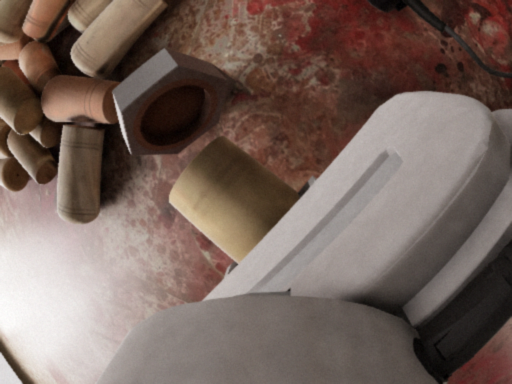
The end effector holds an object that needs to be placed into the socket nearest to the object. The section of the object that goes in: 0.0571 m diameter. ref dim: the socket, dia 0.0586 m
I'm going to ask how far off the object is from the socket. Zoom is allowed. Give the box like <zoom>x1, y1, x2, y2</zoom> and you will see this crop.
<zoom>30, 40, 340, 350</zoom>
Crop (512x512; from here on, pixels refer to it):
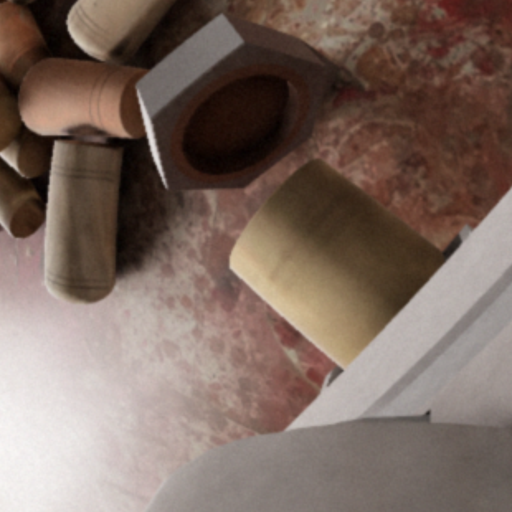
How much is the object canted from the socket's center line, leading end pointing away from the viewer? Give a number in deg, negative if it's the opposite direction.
-17
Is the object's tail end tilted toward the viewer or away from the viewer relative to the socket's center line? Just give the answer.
away
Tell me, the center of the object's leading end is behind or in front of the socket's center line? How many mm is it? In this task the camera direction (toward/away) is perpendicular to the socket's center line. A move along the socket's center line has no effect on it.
behind, 0.6 mm
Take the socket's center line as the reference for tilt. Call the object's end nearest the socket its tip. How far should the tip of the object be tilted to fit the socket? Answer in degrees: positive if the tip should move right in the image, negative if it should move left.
+17°
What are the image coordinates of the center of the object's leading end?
(275, 213)
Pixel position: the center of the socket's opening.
(243, 128)
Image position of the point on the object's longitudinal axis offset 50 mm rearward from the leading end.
(372, 294)
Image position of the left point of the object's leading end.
(230, 267)
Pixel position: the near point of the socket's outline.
(220, 87)
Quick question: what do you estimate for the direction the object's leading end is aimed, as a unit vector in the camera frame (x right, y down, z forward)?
[-0.77, -0.64, -0.05]
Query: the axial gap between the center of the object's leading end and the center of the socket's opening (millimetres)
45.7 mm
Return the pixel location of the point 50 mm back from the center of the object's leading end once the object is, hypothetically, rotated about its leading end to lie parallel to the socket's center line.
(342, 318)
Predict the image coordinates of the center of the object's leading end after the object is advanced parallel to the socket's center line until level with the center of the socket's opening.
(230, 137)
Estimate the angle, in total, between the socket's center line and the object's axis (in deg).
24°
